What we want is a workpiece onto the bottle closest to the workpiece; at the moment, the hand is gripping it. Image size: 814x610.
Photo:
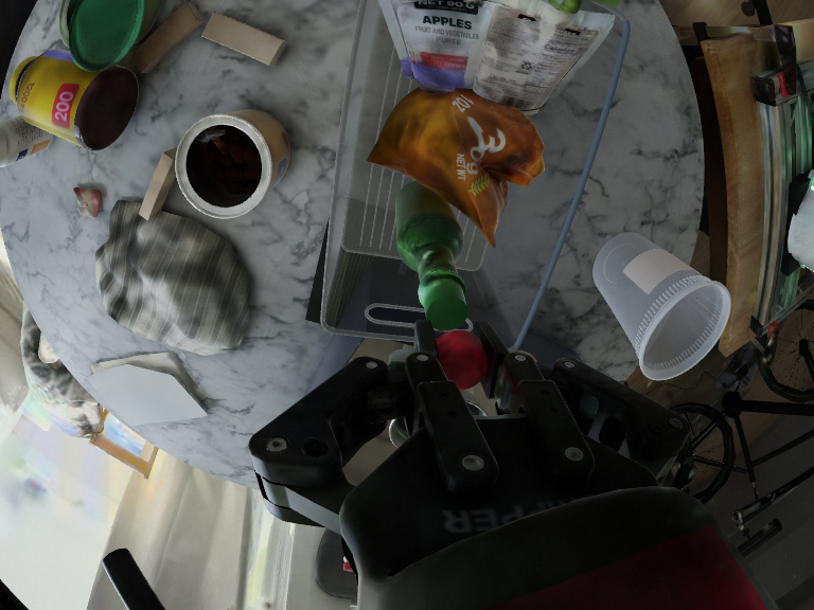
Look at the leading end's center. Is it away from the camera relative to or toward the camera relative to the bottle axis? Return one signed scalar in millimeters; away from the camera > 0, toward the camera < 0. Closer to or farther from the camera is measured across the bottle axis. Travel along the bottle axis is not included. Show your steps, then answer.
Leading end at (456, 352), bottle at (447, 314)
Gap along the axis ≈ 23.0 mm
Pushed straight on, it lands at (449, 321)
Its miss has a component of 7.5 px away from the camera
Scale that way ≈ 1.59 px/mm
Offset = 7.5 / 1.59 = 4.7 mm
So: +4.7
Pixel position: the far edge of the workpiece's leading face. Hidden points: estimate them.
(460, 372)
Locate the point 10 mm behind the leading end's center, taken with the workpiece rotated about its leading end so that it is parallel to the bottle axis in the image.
(459, 367)
